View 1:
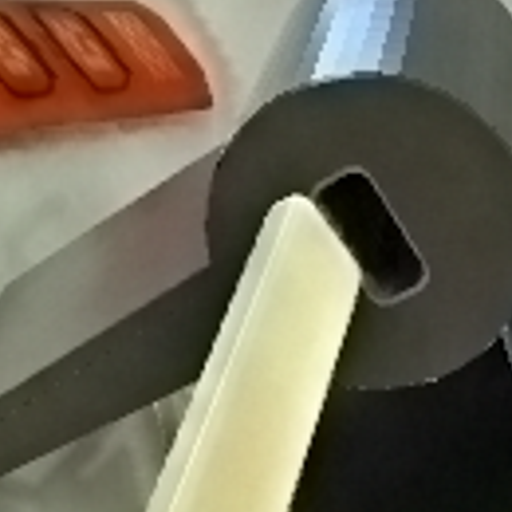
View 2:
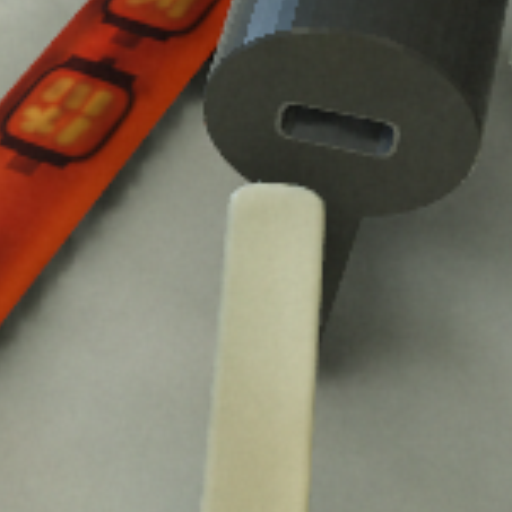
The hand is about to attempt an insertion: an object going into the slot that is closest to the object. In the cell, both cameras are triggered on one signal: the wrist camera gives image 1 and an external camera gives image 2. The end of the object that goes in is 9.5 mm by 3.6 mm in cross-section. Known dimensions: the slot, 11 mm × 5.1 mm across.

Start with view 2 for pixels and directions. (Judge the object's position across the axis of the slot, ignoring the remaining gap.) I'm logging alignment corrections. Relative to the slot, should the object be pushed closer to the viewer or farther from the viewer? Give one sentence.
It should be pushed closer to the viewer.
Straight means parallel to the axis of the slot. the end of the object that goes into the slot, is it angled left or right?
left
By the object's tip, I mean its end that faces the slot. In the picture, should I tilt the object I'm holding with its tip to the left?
No
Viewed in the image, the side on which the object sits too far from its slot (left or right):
Left
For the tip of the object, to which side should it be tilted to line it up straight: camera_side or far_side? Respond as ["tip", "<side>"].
["tip", "far_side"]
